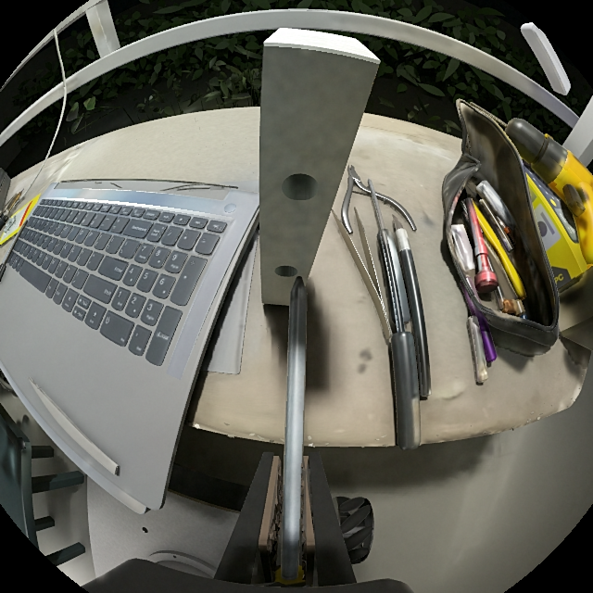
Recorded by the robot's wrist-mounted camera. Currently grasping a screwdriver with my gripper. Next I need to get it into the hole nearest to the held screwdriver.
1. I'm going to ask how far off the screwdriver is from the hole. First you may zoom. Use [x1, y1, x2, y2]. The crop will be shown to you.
[240, 230, 340, 330]
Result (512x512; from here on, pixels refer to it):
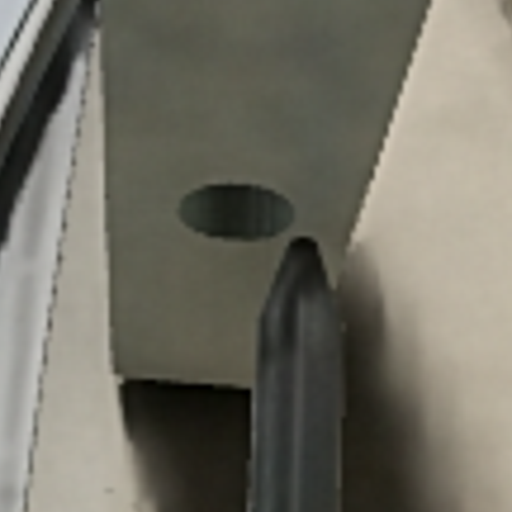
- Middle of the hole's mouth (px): (236, 213)
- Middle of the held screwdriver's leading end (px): (302, 235)
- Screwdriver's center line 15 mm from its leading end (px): (297, 387)
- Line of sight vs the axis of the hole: 61°
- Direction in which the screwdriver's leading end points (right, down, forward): [0.03, -0.92, 0.39]
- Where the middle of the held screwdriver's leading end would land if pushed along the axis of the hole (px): (302, 228)
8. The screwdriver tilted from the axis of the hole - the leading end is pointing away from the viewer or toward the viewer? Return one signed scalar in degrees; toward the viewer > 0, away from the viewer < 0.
0
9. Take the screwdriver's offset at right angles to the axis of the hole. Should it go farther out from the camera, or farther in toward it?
Farther in toward the camera, 2 mm.
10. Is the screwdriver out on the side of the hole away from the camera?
Yes
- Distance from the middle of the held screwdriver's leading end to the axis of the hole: 7 mm
